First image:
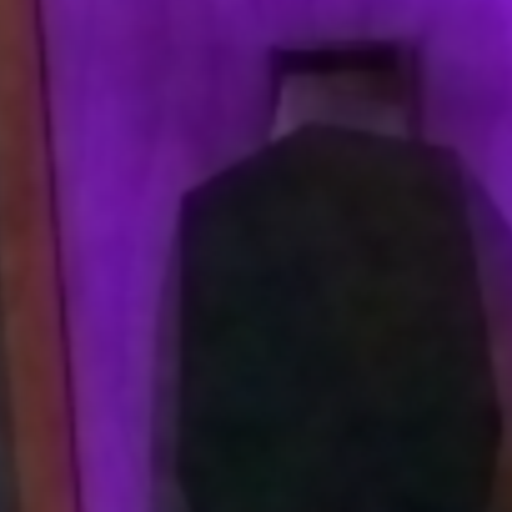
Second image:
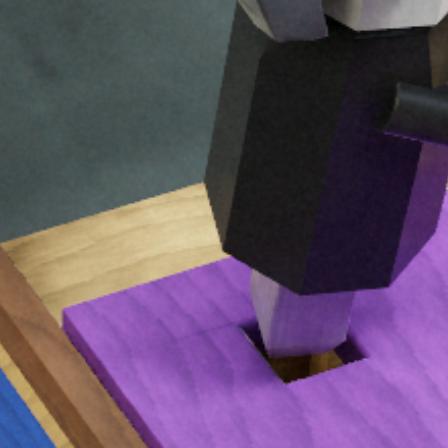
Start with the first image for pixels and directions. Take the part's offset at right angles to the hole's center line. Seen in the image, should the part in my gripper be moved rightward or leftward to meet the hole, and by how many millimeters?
Rightward, 1.7 mm
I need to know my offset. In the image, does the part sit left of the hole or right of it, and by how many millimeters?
Left of it, 1.7 mm
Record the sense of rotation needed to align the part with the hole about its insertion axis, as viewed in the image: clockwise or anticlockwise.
anticlockwise
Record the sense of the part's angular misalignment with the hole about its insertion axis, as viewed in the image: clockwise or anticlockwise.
clockwise
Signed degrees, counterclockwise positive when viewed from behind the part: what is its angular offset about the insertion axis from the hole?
-14
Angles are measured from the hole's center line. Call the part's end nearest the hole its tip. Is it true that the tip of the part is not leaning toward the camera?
No
